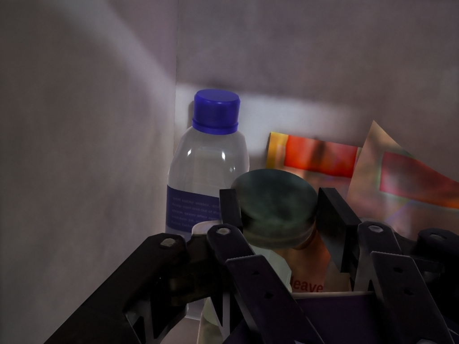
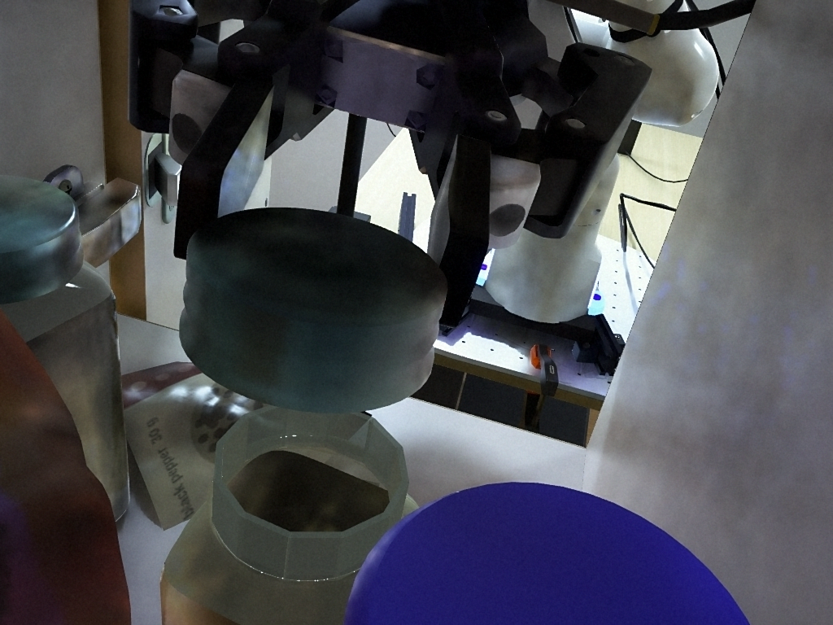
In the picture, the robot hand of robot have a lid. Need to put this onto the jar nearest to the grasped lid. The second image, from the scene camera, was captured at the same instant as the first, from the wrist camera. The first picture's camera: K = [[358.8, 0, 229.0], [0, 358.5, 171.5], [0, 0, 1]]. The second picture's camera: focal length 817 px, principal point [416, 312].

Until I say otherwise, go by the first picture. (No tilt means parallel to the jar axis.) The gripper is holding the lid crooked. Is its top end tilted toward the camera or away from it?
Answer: toward
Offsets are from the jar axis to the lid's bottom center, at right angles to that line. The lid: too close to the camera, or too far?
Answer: Too far
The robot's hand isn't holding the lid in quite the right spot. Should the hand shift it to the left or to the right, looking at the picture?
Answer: It should shift it to the left.
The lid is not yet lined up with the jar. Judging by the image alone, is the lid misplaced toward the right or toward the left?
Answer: Toward the right
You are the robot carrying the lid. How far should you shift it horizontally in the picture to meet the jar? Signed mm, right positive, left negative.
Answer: -2 mm
